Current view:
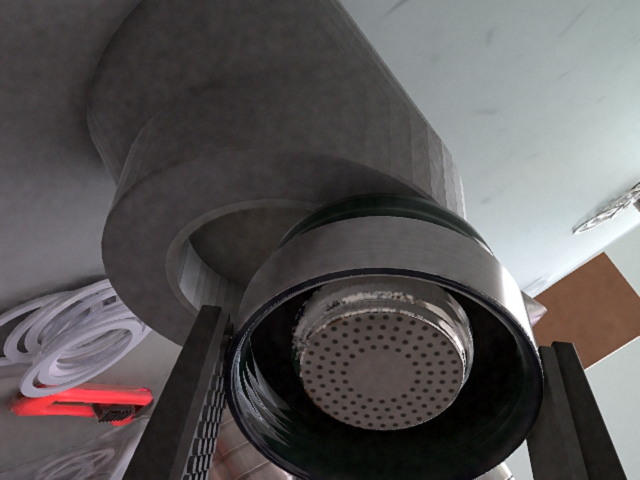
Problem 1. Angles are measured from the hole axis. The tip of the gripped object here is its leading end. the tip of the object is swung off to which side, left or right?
right
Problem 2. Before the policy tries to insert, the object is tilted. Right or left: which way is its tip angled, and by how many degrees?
Right, 2 degrees
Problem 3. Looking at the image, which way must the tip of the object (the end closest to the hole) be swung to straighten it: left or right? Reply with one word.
left
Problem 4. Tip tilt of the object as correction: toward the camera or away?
As correction, the tip should be tilted 16° toward the camera.
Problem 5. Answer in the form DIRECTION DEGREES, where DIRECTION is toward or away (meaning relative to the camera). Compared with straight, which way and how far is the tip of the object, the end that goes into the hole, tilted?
away 16
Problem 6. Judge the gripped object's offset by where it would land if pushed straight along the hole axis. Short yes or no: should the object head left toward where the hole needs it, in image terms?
Yes
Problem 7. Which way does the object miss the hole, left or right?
right
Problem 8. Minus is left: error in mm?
25.6 mm
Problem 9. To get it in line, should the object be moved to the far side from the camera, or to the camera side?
To the far side from the camera, 10.6 mm.
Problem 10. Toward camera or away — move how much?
10.6 mm away from the camera.
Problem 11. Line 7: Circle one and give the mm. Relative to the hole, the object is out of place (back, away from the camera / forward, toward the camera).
Forward, toward the camera, 10.6 mm
